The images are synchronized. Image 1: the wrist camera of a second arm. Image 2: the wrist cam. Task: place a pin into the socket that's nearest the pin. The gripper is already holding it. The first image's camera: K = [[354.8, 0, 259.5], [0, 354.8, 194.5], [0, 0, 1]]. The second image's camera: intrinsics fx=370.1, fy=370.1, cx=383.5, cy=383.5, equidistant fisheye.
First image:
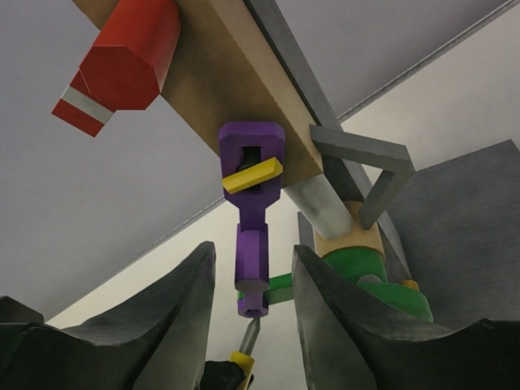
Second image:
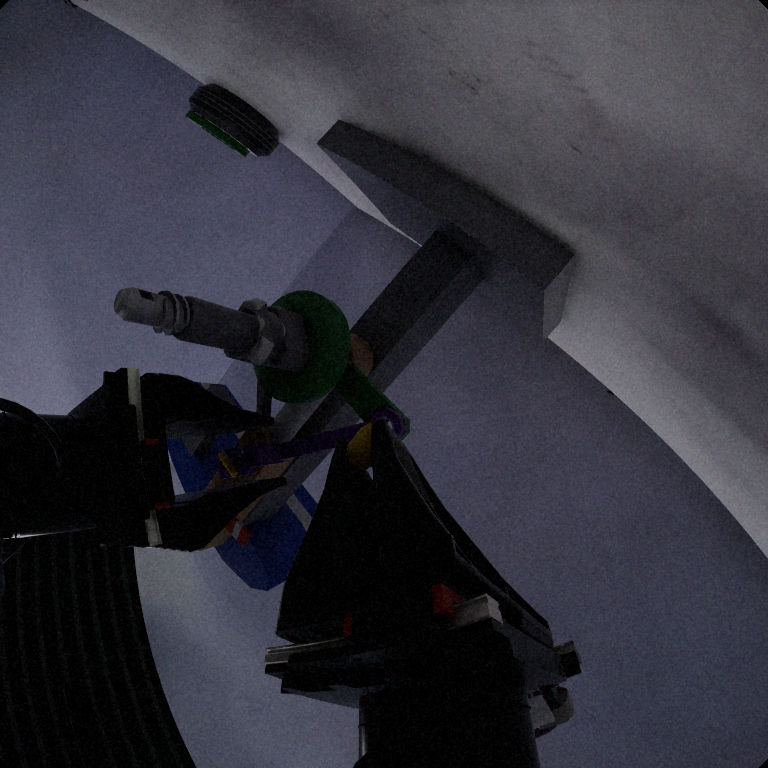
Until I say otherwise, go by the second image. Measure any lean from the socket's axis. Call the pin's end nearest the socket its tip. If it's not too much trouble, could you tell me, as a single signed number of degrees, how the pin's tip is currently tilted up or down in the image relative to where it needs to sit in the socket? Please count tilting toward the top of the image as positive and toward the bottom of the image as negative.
+19°

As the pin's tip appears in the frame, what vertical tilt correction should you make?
Tip tilted down

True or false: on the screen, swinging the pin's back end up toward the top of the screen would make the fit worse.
False

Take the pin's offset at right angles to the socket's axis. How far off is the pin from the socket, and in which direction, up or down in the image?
3 mm up

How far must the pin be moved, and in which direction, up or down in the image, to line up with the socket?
3 mm down

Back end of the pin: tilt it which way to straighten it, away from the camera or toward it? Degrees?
Away from the camera, 11°

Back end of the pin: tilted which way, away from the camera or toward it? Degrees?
Toward the camera, 11°
